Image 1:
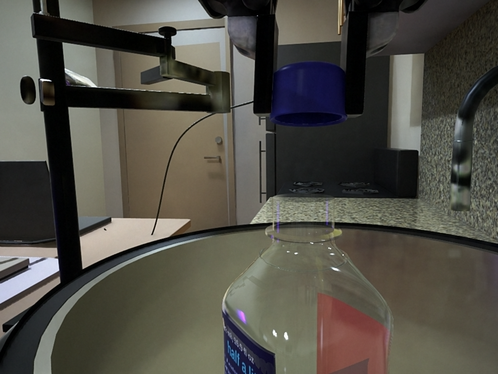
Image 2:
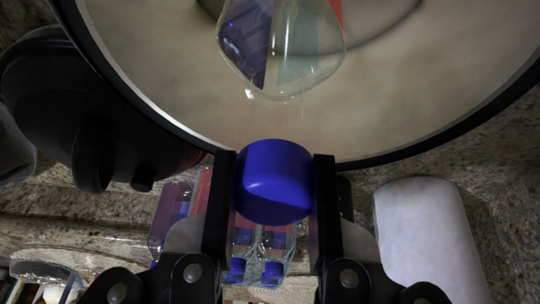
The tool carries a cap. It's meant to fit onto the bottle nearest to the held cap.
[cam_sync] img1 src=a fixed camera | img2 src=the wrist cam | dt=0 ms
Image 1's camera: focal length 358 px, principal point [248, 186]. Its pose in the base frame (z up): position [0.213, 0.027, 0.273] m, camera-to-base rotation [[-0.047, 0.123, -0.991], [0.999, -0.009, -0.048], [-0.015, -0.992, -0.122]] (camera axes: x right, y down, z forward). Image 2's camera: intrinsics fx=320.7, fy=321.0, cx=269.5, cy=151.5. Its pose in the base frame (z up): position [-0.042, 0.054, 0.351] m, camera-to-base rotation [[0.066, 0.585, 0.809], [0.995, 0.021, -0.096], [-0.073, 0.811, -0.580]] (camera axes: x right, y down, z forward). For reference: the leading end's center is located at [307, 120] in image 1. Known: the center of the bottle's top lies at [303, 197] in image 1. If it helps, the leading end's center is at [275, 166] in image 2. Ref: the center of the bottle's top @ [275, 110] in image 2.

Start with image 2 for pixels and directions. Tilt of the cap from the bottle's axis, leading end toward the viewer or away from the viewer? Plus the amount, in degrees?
away, 8°
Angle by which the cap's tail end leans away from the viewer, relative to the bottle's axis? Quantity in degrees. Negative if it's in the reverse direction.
-8
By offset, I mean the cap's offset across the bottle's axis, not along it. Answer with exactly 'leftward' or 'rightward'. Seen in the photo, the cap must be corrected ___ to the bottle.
leftward
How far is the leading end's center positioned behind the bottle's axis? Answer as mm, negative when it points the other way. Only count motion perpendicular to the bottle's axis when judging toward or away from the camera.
-2.0
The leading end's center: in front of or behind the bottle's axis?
in front
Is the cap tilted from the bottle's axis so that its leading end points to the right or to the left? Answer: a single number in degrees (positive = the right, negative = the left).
-1
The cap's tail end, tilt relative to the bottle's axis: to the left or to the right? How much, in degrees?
right, 1°
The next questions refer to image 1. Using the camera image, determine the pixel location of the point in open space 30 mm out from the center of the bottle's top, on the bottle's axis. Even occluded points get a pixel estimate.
[303, 123]
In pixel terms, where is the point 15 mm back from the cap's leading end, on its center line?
[308, 83]
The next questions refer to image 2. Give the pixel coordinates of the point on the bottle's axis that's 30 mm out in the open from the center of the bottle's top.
[271, 165]
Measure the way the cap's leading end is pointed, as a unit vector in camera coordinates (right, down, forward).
[0.06, -0.73, 0.68]
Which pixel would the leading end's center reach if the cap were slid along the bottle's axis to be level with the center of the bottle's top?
[279, 108]
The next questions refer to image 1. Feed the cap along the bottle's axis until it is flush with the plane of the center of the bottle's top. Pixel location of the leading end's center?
[307, 196]
